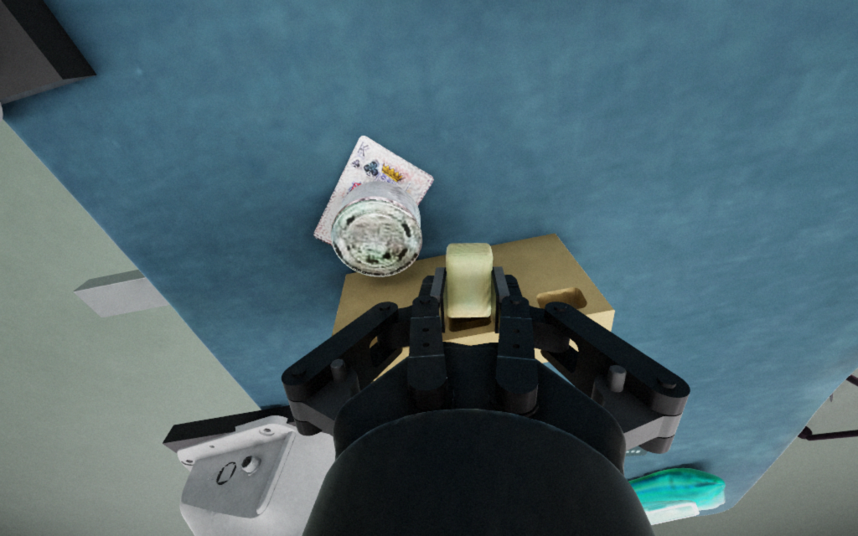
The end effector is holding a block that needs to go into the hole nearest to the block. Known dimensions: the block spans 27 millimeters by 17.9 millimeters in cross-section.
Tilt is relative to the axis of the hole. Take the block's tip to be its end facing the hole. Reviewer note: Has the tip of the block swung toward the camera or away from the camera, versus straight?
The tip has swung 13.9° toward the camera.

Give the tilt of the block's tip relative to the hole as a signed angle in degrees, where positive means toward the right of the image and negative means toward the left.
-7.7°

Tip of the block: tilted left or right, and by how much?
Left by 7.7°

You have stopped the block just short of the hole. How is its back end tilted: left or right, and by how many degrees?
Right, 7.7°

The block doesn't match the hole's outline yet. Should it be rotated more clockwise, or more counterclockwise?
It should be rotated more counterclockwise.
